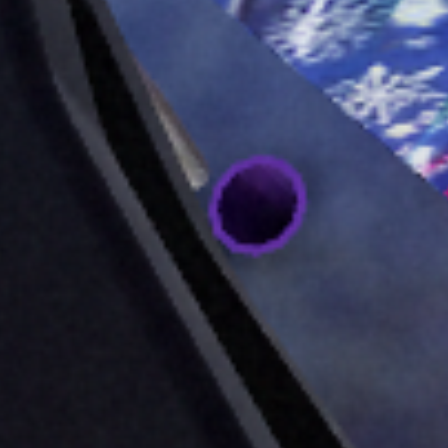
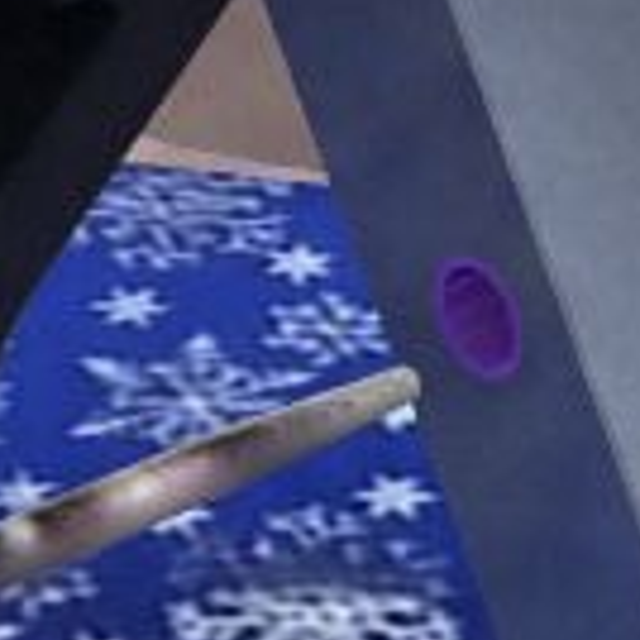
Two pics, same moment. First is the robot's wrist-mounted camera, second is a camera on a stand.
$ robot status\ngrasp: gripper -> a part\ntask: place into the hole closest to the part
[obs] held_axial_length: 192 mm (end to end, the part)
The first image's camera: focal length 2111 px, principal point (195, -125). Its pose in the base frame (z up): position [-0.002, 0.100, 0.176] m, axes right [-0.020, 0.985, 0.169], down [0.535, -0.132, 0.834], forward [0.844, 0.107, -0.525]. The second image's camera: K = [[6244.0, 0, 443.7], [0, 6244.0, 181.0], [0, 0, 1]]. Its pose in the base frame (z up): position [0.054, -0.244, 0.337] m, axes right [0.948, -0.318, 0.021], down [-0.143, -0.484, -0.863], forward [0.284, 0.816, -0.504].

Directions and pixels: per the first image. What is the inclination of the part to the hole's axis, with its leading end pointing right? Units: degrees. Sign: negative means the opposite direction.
-3
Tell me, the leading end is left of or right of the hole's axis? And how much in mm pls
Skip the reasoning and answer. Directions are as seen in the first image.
3 mm left
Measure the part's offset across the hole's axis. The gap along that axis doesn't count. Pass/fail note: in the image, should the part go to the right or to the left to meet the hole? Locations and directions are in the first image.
To the right
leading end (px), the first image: (199, 177)
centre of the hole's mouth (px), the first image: (257, 204)
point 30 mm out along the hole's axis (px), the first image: (139, 91)
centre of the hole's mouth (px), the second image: (478, 317)
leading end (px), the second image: (415, 379)
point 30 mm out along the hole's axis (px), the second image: (158, 457)
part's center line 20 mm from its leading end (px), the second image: (190, 476)
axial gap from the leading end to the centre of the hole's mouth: 8 mm
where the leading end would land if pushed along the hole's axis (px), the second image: (502, 341)
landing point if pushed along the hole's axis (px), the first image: (229, 205)
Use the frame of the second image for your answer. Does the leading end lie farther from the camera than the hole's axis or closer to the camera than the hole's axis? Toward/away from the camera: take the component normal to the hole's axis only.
closer
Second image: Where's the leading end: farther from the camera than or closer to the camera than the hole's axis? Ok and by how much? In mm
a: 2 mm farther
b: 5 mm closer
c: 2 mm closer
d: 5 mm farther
c
